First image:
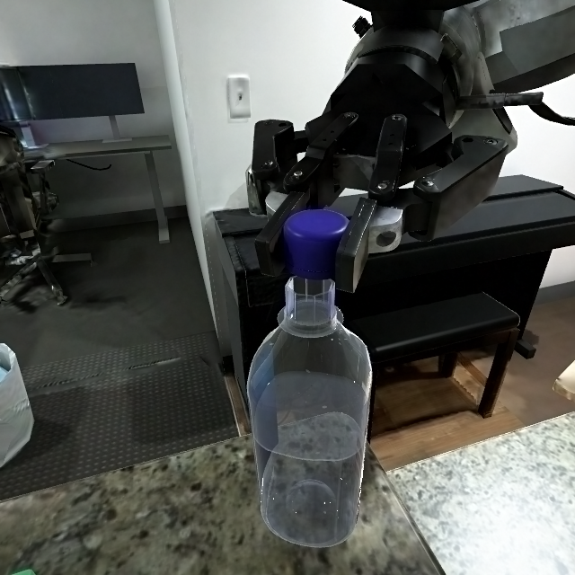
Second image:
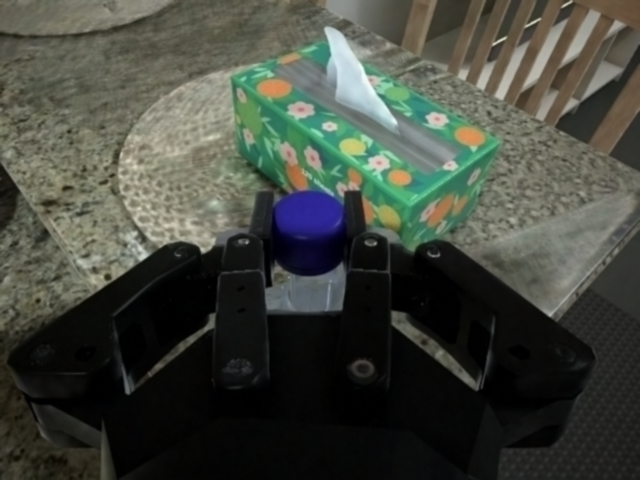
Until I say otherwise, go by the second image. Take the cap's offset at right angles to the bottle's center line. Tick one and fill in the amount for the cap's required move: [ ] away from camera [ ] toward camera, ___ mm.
Toward camera, 1 mm
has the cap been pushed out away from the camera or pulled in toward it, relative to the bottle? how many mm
pushed out away from the camera, 1 mm
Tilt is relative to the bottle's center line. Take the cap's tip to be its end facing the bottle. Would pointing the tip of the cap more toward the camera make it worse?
Yes
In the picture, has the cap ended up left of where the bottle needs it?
Yes
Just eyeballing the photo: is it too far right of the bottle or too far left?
It's too far left.
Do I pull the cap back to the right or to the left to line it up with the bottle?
right
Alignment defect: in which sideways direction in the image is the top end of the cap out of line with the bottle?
Left
